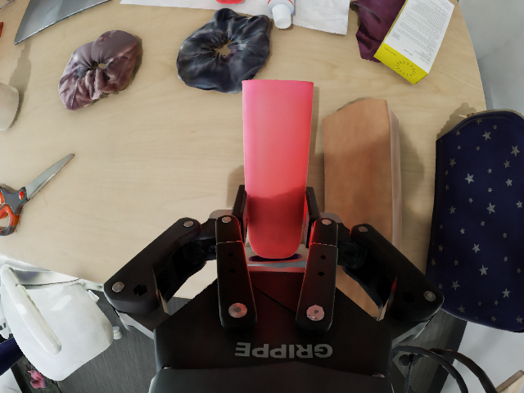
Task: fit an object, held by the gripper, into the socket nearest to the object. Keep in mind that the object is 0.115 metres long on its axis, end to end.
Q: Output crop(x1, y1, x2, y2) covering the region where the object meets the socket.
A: crop(190, 60, 450, 320)
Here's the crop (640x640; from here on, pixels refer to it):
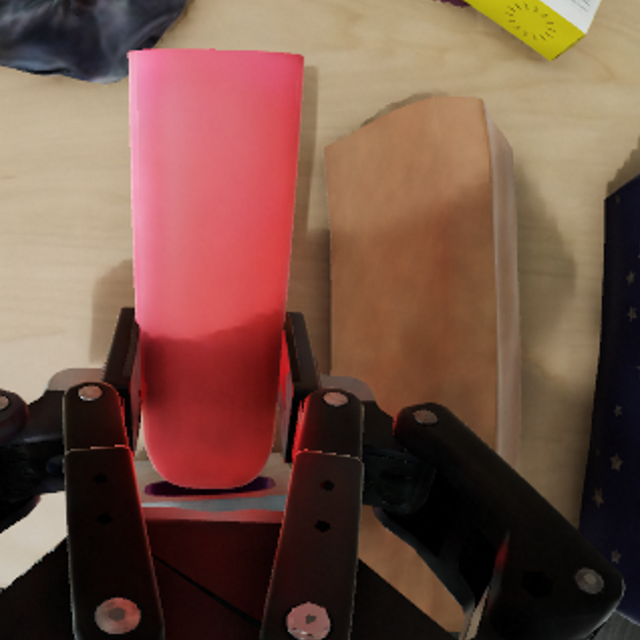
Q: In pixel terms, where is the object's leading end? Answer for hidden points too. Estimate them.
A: [208, 480]
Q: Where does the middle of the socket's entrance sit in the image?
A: [209, 486]
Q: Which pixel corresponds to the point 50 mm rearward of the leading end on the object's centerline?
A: [213, 314]
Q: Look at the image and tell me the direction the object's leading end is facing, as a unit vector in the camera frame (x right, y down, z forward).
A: [-0.01, 0.94, 0.34]
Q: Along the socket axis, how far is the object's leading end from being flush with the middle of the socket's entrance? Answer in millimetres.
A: 3.6 mm
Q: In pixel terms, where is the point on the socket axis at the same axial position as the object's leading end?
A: [209, 474]
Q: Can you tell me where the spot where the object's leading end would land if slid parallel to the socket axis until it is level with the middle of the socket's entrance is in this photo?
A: [209, 491]
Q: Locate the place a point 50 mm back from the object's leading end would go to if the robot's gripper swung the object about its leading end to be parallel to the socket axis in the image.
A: [199, 306]
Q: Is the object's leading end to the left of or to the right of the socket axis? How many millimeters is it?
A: Left, 0.2 mm
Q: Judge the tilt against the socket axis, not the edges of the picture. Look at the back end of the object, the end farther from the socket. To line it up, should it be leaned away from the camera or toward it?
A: Away
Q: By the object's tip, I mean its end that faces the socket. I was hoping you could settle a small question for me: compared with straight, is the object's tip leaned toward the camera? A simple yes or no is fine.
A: No
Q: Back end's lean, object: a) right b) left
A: a
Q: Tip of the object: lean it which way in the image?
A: Right
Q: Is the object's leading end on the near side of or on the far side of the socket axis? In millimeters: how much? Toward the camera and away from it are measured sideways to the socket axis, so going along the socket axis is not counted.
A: Hard to tell from this view: probably between 15.0 mm to the near side and 4.0 mm to the near side. I'd look again from closer, or from another side.
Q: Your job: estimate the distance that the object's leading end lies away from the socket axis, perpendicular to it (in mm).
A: 6.5 mm
